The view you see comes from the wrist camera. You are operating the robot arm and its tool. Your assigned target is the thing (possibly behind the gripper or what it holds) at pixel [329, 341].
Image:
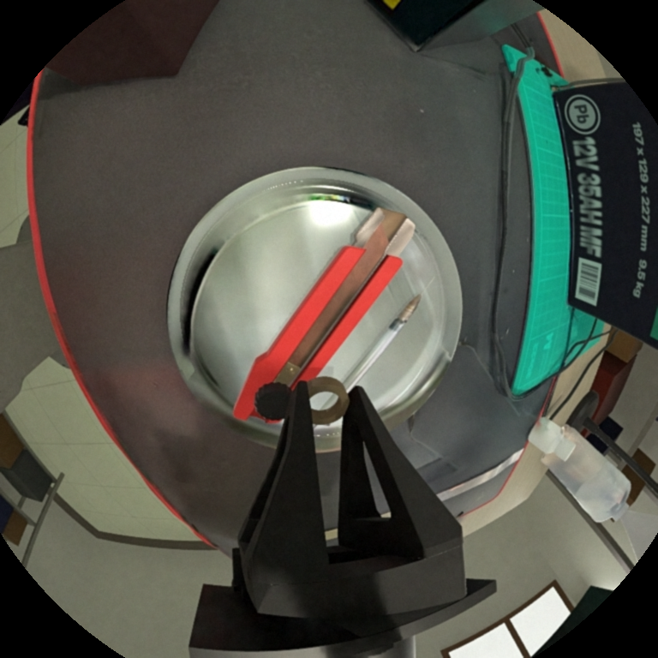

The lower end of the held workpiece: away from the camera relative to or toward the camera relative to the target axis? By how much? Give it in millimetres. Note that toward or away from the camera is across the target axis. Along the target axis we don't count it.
away, 20 mm
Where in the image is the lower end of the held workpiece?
(321, 396)
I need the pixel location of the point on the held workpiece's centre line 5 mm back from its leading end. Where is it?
(323, 403)
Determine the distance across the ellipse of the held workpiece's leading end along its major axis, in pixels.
50 px
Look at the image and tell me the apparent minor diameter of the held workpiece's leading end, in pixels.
39 px
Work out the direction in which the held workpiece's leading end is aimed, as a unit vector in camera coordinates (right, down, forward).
[-0.18, -0.38, 0.91]
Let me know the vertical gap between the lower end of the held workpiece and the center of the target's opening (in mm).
12 mm
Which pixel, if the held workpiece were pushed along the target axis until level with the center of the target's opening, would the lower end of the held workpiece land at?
(317, 382)
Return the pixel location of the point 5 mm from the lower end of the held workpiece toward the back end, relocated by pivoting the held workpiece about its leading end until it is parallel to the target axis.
(323, 403)
